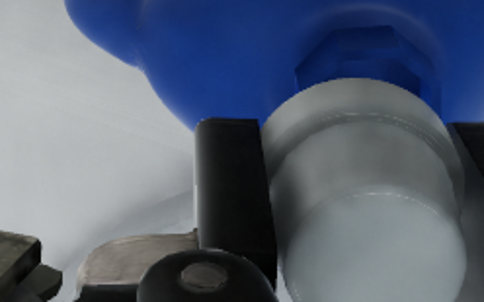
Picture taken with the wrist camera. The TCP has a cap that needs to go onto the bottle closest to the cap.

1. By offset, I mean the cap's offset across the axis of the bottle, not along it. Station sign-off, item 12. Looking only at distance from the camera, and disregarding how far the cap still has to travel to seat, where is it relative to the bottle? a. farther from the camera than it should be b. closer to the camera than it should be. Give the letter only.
b
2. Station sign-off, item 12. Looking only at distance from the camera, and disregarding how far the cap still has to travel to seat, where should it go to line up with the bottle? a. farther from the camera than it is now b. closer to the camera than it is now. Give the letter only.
a
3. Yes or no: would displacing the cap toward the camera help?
No
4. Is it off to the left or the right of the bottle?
left
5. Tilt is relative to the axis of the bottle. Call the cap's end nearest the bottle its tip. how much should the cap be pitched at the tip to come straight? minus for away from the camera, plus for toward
+2°
